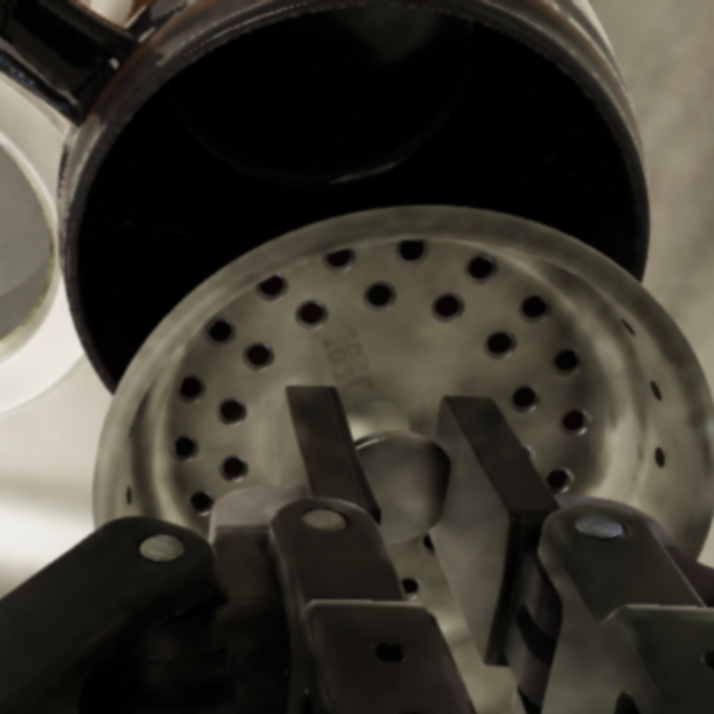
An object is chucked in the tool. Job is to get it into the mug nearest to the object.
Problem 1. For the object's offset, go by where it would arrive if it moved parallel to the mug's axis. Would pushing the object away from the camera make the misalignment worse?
Yes

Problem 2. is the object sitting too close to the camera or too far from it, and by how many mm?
too far from the camera, 20 mm

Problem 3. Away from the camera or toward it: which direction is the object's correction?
Toward the camera.

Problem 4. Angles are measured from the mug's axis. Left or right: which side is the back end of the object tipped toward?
Right

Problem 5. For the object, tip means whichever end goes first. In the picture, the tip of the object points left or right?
left

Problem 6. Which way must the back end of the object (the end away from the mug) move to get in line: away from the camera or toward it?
Away from the camera

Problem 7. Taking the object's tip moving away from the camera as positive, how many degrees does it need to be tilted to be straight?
-12°

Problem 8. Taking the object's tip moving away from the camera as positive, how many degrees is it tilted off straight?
12°
